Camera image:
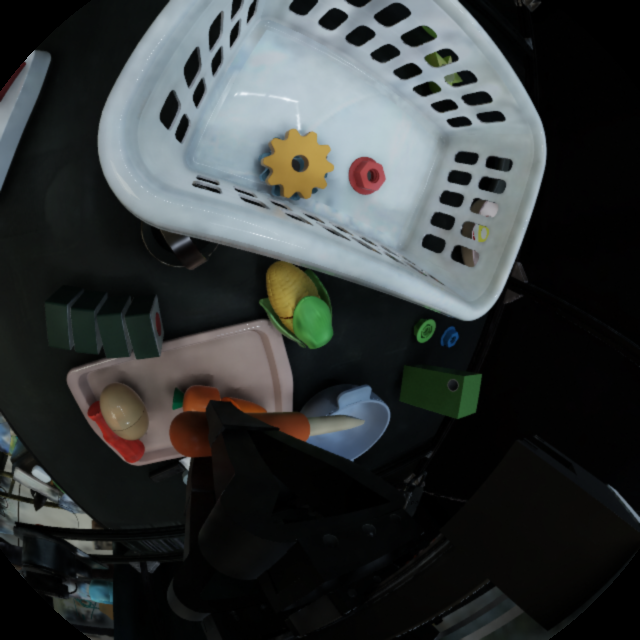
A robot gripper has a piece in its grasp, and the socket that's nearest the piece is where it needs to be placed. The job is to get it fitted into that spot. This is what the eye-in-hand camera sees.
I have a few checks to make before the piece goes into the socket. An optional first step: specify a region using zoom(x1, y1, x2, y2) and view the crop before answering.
zoom(270, 300, 490, 520)
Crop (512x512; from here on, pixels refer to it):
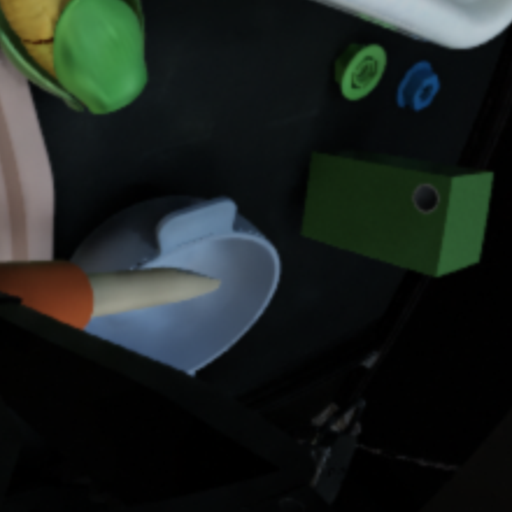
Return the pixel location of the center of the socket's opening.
(425, 198)
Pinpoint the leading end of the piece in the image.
(204, 279)
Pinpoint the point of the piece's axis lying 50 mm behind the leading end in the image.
(122, 291)
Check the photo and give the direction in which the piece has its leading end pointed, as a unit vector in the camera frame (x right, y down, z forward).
[0.59, 0.23, 0.77]
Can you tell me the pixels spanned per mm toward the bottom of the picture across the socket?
1.9
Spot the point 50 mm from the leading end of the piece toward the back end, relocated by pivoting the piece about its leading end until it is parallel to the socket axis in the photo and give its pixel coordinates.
(79, 294)
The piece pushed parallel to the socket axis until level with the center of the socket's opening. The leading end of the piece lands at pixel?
(428, 235)
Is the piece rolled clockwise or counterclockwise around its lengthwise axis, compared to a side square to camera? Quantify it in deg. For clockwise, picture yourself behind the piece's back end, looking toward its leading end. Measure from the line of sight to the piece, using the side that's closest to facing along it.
Clockwise, 26°
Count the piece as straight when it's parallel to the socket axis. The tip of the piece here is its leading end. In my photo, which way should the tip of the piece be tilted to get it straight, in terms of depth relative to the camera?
Toward the camera
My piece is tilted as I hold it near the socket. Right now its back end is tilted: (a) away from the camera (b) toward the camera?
b
